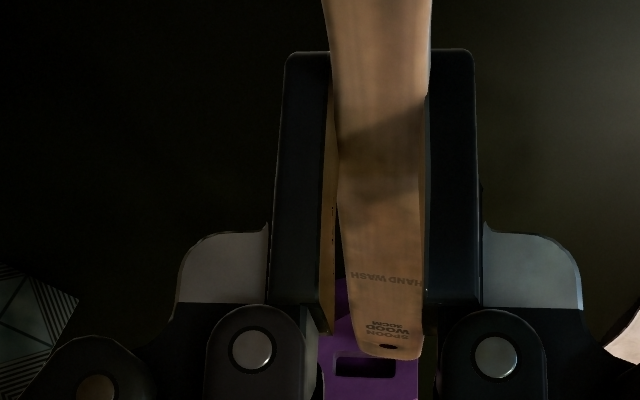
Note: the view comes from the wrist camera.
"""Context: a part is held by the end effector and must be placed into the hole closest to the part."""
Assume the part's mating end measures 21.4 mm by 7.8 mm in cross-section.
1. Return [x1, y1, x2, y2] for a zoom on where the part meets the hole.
[300, 180, 520, 400]
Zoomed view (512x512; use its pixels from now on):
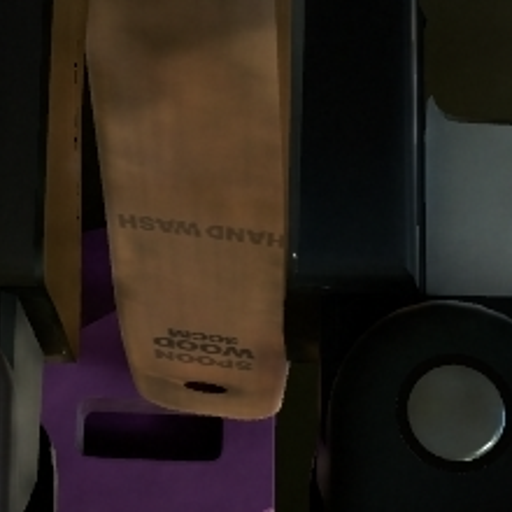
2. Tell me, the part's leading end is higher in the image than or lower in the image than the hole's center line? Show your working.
Leading end at (210, 392), hole at (149, 428)
Gap along the axis ≈ 14.9 mm
Pushed straight in, it lands at (212, 411)
Its miss has a component of 16.4 px up in the image
Scale that way ≈ 6.35 px/mm
Offset = 16.4 / 6.35 = 2.6 mm
Final answer: higher
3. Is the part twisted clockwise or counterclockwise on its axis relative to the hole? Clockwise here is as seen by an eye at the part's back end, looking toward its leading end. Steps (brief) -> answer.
Across its leading end, its midline runs from (170, 386) to (251, 398)
Matched to the hole, that would run from (169, 390) to (251, 393)
So it's rolled about 6° clockwise
Final answer: clockwise
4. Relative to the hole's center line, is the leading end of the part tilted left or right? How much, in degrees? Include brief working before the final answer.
Leading end at (210, 392)
50 mm back along its center line: (206, 308)
If it were straight, that would be at (202, 311)
The difference has a component of 4.9 px right
At about 8.11 px/mm, that's 4.9 / 8.11 = 0.6 mm
Its back end leans asin(0.6 / 50) = 1° that way, so its leading end points left
Final answer: 1 deg left
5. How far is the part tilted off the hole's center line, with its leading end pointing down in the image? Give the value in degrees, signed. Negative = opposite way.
0
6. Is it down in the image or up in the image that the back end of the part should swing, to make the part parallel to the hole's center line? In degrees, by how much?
0 deg
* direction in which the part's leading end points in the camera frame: [0.10, 0.39, 0.91]
